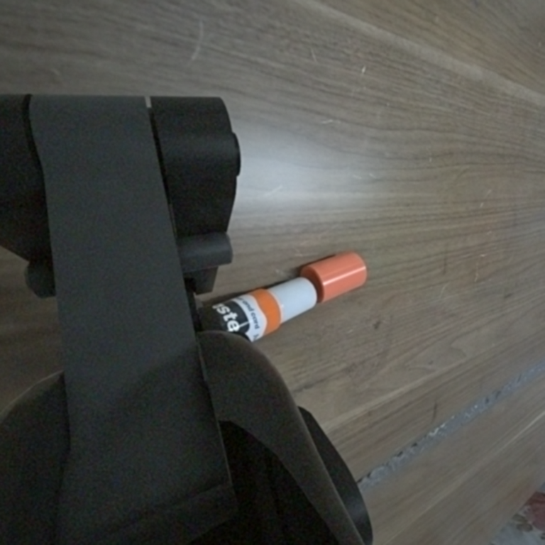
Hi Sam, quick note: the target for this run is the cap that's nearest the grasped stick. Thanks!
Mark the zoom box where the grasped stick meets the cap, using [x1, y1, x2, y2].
[190, 180, 380, 370]
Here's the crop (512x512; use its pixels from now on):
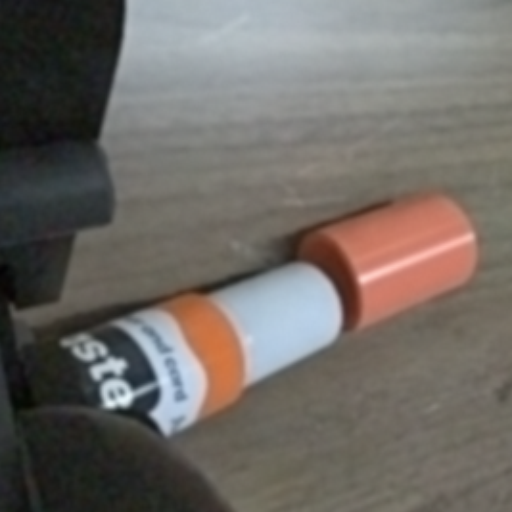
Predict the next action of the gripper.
Swing the grasped stick's back end 15.7° to the far side, pivoting on its leading end. Move the grasped stick 0.0029 m toward the top of the picture and 0.0024 m to the near side. Then slide it straight in.
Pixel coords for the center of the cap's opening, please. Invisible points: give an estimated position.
(327, 283)
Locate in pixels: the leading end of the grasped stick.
(306, 305)
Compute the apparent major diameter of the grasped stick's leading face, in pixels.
89 px
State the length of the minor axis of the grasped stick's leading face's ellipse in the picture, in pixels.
62 px
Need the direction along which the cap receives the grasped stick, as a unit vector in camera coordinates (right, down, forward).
[0.86, -0.29, 0.41]
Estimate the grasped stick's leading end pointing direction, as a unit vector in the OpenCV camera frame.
[0.73, -0.24, 0.64]
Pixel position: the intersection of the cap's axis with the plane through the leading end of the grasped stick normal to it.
(306, 291)
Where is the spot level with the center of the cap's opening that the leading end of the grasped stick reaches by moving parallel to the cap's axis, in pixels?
(327, 296)
